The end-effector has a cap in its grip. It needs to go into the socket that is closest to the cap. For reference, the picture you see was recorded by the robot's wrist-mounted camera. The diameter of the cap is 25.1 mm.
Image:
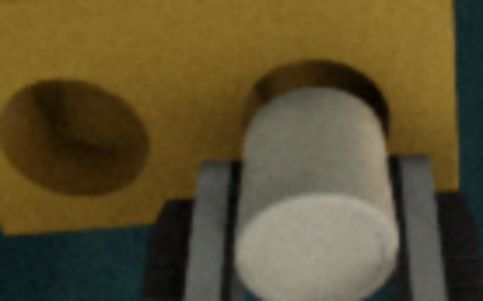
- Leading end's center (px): (314, 142)
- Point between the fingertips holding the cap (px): (316, 215)
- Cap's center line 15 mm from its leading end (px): (315, 204)
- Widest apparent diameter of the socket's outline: 149 px
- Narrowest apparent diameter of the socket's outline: 120 px
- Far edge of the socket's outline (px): (311, 179)
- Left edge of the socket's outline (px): (241, 117)
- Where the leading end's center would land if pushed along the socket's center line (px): (315, 121)

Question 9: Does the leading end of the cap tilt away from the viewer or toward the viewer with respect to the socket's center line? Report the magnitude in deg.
1° toward
